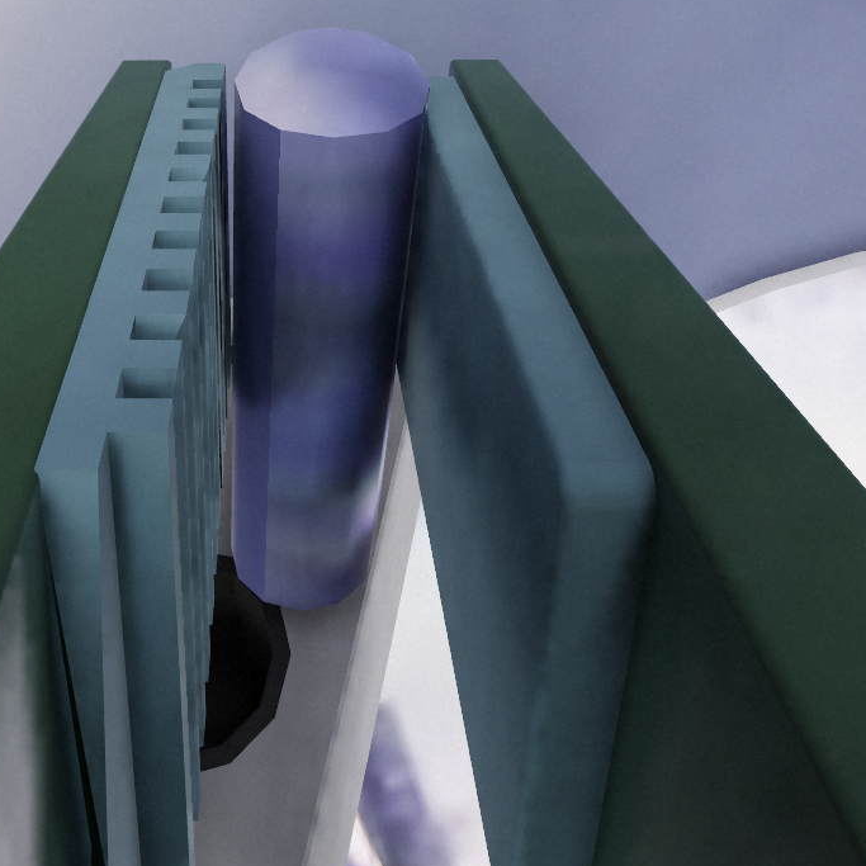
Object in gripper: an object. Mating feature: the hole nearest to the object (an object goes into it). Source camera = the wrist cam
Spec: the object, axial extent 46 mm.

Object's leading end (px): [302, 555]
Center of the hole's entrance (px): [181, 654]
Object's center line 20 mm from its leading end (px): [311, 380]
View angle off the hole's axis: 29°
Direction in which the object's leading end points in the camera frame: [-0.02, 0.83, 0.56]
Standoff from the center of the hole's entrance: 10 mm
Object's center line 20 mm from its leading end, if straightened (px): [282, 407]
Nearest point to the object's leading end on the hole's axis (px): [163, 594]
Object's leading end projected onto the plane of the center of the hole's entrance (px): [310, 617]
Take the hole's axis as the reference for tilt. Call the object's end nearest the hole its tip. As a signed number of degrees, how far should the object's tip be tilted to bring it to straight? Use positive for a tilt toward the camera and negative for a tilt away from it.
-7°
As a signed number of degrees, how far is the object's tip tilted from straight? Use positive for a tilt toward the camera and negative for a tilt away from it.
+7°
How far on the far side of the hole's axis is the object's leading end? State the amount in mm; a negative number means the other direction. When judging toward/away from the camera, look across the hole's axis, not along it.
1
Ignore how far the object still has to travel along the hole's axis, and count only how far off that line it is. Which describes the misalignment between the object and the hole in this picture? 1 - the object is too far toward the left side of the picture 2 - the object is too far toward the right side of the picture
2
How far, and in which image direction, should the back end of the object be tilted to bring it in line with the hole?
8° to the left
